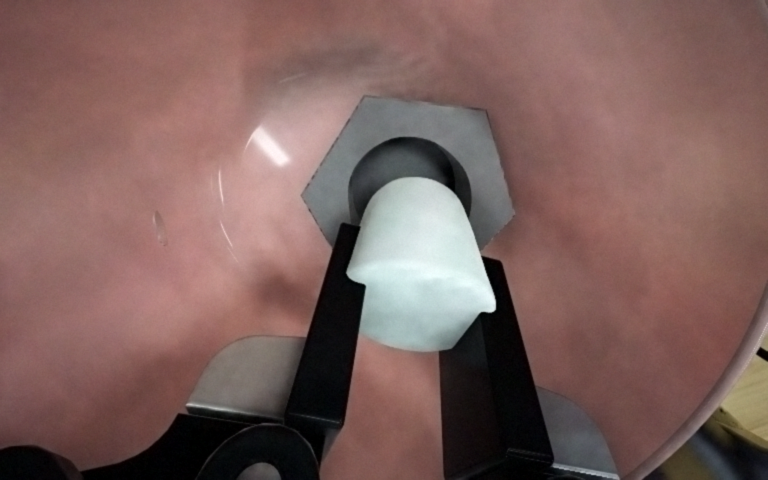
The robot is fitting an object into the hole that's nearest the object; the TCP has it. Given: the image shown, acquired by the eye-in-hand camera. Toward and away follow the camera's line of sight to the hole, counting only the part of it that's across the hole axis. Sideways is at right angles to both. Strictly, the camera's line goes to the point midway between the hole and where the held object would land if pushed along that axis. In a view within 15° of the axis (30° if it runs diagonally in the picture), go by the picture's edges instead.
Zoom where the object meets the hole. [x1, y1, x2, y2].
[230, 60, 530, 360]
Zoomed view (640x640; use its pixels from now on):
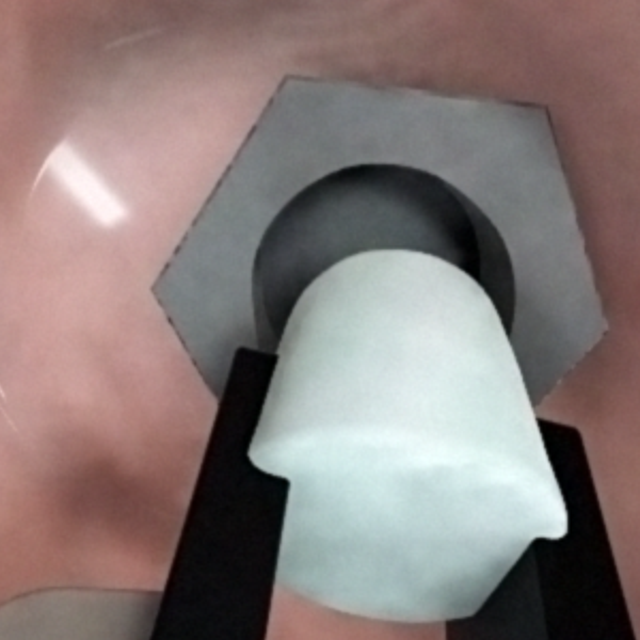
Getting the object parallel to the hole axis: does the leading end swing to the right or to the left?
Left
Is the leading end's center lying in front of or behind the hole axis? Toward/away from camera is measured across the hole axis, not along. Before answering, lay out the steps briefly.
Leading end at [394, 347], hole at [386, 311]
Gap along the axis ≈ 5.4 mm
Pushed straight in, it lands at [388, 332]
Its miss has a component of 20.7 px away from the viewer
Scale that way ≈ 7.33 px/mm
Offset = 20.7 / 7.33 = 2.8 mm
Final answer: Behind
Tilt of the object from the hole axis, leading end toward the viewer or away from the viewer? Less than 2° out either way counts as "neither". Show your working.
Leading end at [394, 347]
20 mm back along its center line: [392, 471]
If it were straight, that would be at [423, 424]
The difference has a component of 38.8 px away from the viewer
At about 9.05 px/mm, that's 38.8 / 9.05 = 4.3 mm
Its back end leans asin(4.3 / 20) = 12° that way, so its leading end points toward the viewer
Final answer: Toward
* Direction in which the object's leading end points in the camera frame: [0.08, -0.65, 0.76]
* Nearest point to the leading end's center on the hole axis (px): [392, 324]
